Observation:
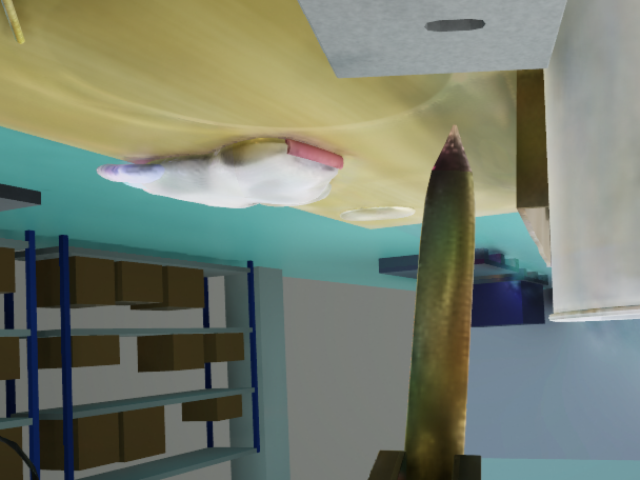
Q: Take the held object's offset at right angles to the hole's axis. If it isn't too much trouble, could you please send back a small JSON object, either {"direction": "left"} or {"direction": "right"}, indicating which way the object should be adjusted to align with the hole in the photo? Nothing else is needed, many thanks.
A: {"direction": "right"}
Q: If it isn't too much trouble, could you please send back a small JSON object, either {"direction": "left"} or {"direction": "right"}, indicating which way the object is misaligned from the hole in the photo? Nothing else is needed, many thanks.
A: {"direction": "left"}
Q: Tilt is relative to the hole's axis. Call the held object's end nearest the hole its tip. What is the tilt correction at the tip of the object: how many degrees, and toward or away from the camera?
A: 12° toward the camera
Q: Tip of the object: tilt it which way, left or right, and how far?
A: 6° to the left
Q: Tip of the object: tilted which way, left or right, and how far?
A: 6° to the right
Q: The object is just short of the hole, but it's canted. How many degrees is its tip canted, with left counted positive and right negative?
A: -6°
